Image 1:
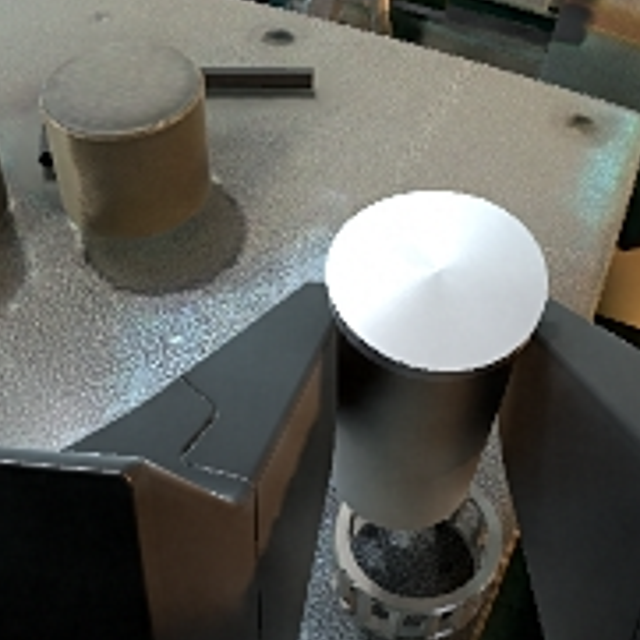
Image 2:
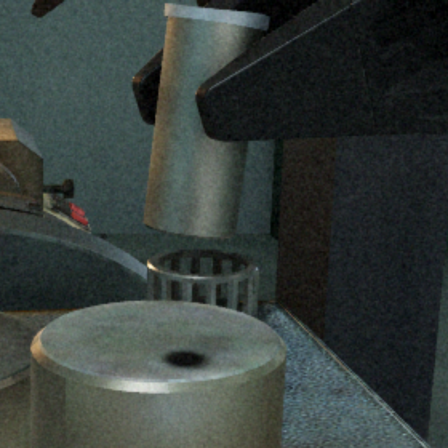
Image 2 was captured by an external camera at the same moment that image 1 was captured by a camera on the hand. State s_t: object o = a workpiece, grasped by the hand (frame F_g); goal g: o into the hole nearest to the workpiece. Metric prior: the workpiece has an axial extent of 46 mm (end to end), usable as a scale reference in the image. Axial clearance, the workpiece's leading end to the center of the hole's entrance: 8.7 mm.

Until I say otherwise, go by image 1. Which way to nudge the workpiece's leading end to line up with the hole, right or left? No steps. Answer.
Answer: right
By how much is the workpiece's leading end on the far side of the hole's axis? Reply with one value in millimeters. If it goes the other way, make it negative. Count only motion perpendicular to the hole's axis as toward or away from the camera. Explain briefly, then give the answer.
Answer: Image 1: bottom at [401, 466], hole at [419, 533]
Image 2: bottom at [189, 229], hole at [203, 262]
Let g be the gap along the axis, d the offset away from image 1's camera, and s the offset to the right in image 1
s ≈ -4.4 mm
In image 1 it looks 8.7 mm out along the axis: 0.45 g + 0.89 d + 0.03 s = 8.7
In image 2 it looks 6.8 mm out along the axis: 0.97 g - 0.11 d + 0.23 s = 6.8
Solving: g = 8.7 mm, d = 5.5 mm
Answer: 5.5
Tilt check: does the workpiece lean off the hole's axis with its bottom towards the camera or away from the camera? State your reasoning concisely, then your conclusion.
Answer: If it were straight, the workpiece would be seen about 31° from end-on
It's seen about 25° from end-on
Its back end leans 31 - 25 = 6° towards the camera, so its bottom points away from the camera
Answer: away
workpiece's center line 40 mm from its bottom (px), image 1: [432, 304]
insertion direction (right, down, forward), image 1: [-0.04, 0.71, 0.70]
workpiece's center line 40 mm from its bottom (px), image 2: [214, 39]
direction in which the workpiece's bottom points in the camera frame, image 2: [-0.14, 0.98, 0.16]
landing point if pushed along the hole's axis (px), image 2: [188, 269]
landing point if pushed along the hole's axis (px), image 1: [396, 495]
